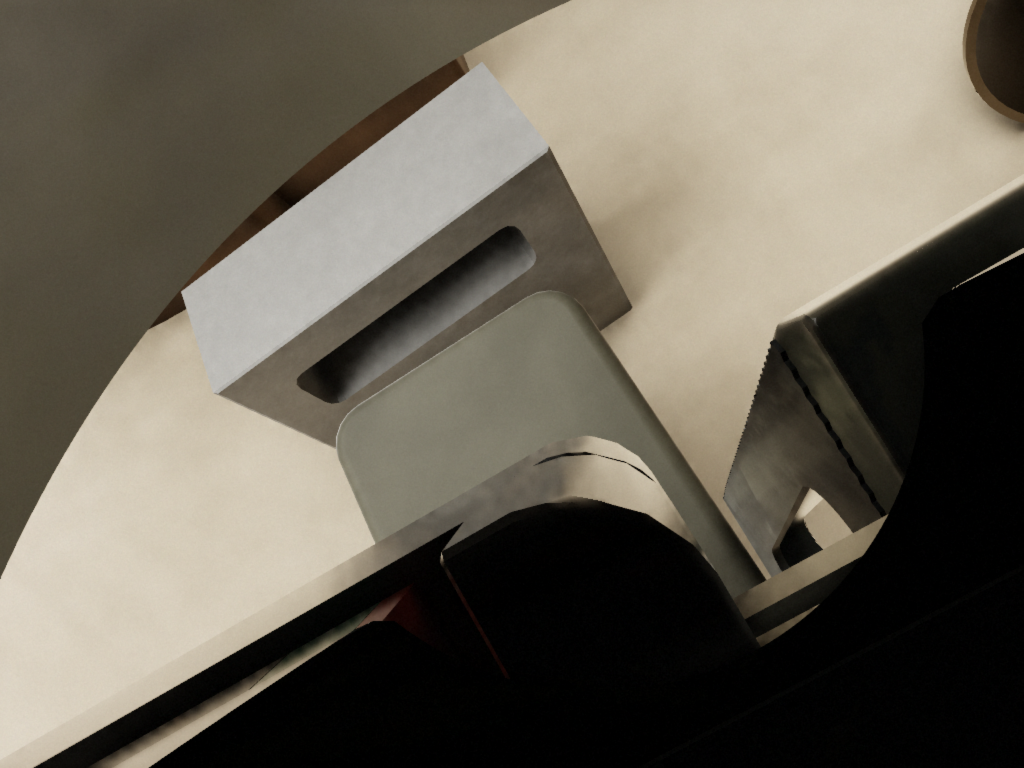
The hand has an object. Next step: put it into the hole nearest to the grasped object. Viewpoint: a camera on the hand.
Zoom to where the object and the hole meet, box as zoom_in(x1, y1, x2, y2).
zoom_in(190, 100, 670, 580)
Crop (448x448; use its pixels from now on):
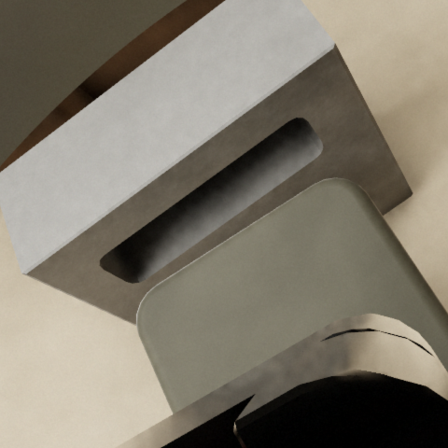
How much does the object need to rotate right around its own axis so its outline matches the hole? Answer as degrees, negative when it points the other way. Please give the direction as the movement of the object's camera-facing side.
-4
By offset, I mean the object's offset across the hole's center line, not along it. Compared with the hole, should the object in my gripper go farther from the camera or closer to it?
It should go farther from the camera.
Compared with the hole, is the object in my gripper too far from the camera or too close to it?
It's too close to the camera.
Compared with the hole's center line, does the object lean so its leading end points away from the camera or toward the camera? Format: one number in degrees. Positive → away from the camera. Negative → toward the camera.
-5
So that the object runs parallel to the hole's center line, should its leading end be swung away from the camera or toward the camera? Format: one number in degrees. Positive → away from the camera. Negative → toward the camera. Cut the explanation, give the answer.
5
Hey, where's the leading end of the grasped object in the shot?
(241, 242)
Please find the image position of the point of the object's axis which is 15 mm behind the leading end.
(273, 300)
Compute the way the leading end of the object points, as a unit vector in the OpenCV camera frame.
[-0.46, -0.79, 0.41]
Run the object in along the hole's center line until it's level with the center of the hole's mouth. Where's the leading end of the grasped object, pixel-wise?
(210, 184)
